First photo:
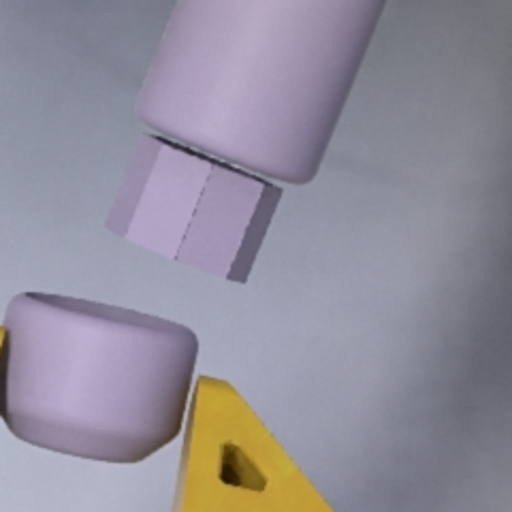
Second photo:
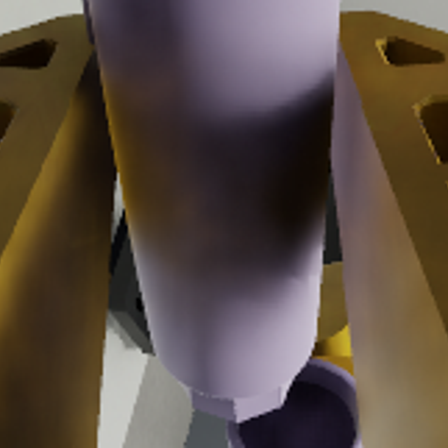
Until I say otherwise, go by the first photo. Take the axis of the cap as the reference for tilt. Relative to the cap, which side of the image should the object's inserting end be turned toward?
Right

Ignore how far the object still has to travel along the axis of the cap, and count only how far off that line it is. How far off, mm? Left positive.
-6.0 mm

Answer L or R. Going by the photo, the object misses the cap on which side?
R

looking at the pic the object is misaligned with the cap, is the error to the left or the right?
to the right

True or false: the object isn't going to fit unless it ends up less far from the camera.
True

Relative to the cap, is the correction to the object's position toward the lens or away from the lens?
Toward the lens

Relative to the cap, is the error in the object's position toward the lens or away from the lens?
Away from the lens
